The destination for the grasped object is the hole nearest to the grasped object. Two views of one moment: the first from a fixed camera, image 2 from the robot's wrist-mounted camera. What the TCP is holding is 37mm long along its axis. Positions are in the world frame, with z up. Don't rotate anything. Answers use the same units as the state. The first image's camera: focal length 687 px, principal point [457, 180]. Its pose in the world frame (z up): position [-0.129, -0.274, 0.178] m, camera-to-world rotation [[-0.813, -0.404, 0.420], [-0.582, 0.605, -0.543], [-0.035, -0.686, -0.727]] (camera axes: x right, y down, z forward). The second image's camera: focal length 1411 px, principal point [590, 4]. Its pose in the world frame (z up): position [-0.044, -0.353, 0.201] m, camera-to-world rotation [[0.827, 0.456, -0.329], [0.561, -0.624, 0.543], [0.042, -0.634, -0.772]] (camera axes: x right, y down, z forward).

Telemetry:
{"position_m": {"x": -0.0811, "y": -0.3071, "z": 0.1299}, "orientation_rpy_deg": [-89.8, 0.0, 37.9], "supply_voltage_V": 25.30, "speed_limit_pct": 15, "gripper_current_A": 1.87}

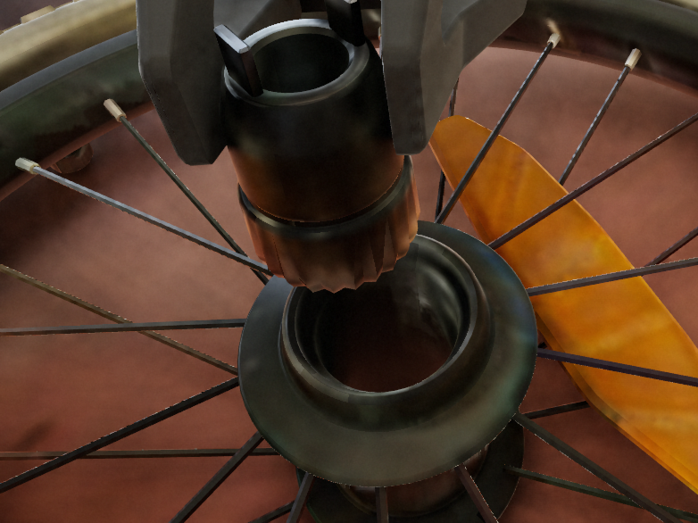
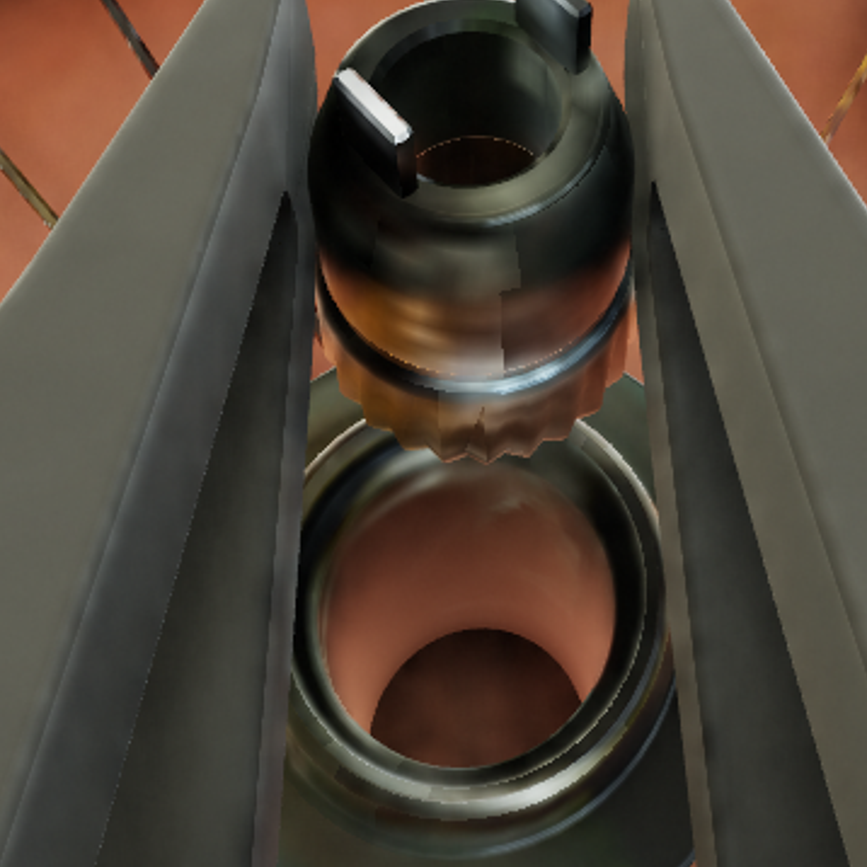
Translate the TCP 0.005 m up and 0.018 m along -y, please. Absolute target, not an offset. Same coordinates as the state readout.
{"x": -0.0811, "y": -0.3251, "z": 0.1349}
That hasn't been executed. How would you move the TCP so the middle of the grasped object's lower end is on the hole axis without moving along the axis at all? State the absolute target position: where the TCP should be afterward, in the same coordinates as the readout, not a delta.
{"x": -0.0775, "y": -0.3153, "z": 0.1299}
